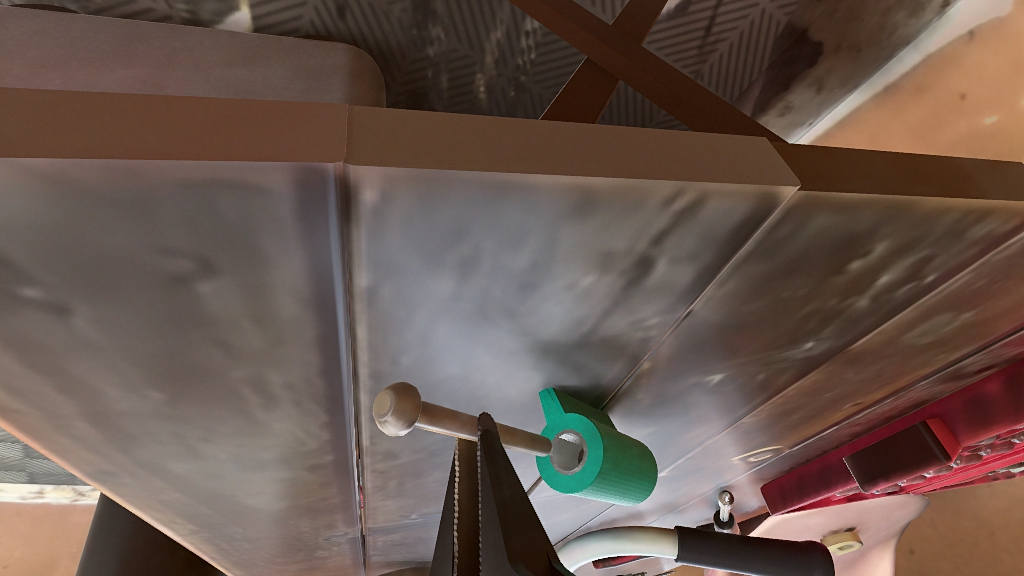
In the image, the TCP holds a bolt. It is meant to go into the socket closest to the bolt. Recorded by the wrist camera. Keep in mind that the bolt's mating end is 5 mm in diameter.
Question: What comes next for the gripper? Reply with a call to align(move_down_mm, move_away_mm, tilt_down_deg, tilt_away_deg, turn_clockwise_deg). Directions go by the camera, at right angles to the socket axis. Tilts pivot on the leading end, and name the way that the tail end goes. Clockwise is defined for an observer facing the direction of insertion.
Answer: align(-0.6, 0.0, -1, 1, 0)

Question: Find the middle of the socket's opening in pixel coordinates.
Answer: [567, 451]

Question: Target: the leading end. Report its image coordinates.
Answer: [544, 446]

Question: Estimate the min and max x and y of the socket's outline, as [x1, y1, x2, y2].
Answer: [552, 433, 583, 470]

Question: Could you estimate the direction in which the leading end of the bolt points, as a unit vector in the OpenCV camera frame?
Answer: [0.56, 0.37, 0.74]

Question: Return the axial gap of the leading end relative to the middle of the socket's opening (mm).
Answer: 12.0

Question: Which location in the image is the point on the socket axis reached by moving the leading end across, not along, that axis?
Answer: [545, 444]

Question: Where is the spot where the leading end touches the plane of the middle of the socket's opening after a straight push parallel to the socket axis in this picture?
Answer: [567, 454]

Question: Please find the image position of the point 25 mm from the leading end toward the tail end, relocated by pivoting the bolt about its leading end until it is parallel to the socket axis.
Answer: [484, 427]

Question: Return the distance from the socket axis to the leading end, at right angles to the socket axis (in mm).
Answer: 0.6
